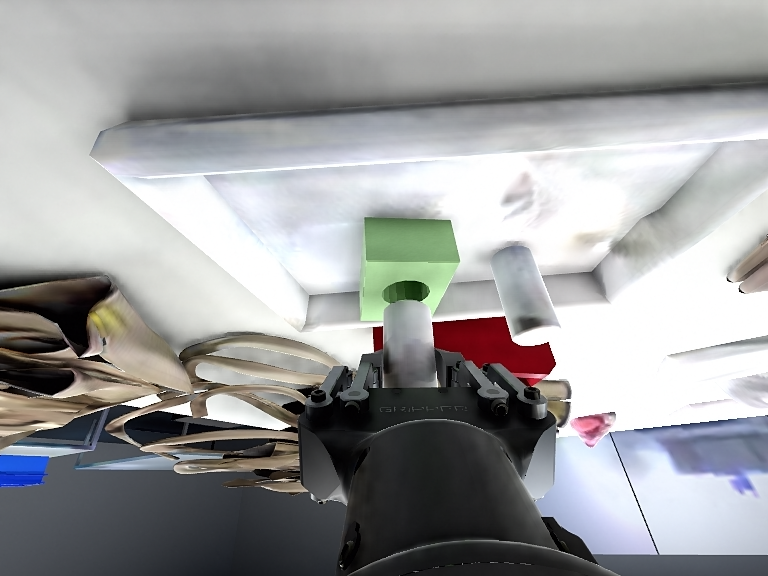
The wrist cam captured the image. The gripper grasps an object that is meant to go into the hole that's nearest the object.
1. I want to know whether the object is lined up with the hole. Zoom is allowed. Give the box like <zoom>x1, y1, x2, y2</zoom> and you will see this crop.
<zoom>320, 250, 490, 420</zoom>
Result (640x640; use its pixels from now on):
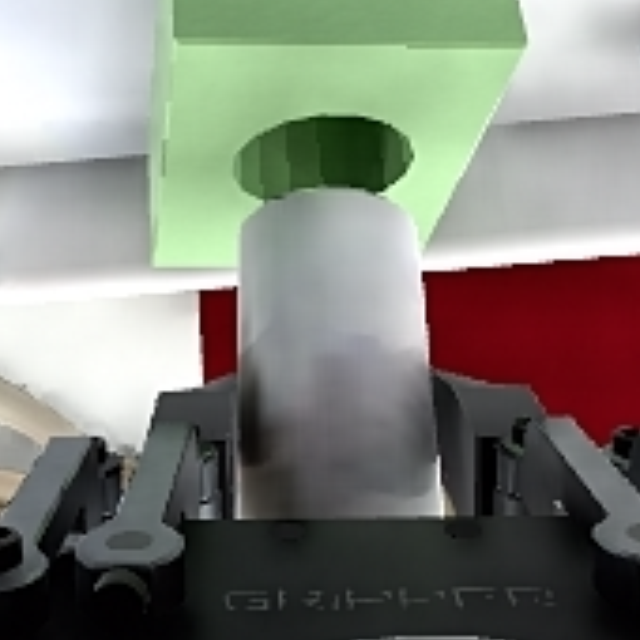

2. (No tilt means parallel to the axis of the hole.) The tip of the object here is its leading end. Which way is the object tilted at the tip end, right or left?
Right

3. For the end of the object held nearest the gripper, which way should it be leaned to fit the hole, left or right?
right

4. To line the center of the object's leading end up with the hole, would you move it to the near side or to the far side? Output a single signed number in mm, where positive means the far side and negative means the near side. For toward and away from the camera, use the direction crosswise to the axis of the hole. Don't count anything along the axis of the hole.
1.9

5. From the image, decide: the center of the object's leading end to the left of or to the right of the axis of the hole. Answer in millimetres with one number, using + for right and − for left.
-0.6
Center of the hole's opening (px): (322, 164)
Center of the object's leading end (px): (326, 225)
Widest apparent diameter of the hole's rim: 184 px
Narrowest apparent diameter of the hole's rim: 93 px
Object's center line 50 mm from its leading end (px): (338, 471)
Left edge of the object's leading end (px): (241, 230)
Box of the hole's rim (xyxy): [231, 114, 414, 208]
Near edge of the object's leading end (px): (321, 182)
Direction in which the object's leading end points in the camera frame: [-0.01, -0.85, 0.53]
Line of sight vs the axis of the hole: 59 degrees
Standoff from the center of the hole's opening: 15.3 mm
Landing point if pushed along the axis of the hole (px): (319, 160)
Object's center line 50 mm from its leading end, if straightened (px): (354, 470)
